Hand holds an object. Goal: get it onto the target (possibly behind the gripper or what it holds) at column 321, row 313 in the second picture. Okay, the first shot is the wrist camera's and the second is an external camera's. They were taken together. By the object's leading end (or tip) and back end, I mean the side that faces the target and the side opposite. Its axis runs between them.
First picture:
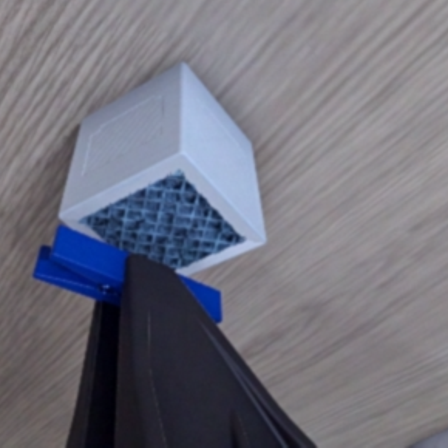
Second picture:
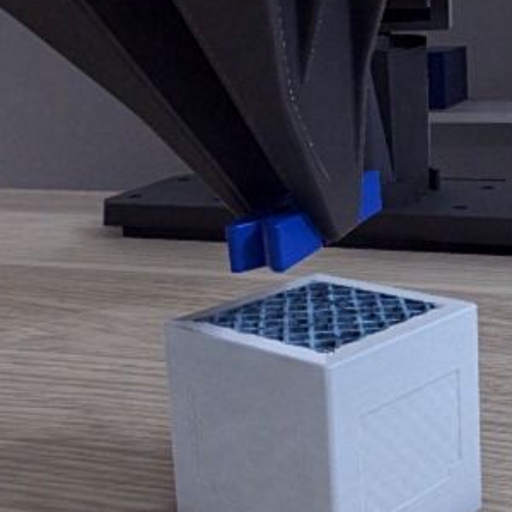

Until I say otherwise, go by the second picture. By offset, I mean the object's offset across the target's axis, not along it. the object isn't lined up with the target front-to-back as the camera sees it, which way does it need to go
forward, toward the camera
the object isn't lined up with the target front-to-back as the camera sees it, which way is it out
back, away from the camera
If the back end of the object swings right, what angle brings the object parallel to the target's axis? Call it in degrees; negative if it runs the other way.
3
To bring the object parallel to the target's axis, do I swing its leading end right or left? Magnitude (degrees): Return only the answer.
Left, 3°
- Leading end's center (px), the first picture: [135, 267]
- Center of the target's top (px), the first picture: [163, 230]
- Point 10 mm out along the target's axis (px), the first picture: [162, 263]
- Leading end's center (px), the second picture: [313, 239]
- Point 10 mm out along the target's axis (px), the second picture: [318, 256]
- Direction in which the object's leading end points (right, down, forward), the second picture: [0.10, 0.98, 0.19]
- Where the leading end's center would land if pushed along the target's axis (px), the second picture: [316, 303]
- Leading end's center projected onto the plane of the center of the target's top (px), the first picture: [139, 228]
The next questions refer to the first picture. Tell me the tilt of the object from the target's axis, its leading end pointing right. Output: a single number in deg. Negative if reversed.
0
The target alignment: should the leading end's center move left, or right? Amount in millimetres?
Right, 6.3 mm
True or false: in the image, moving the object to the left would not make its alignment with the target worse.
False
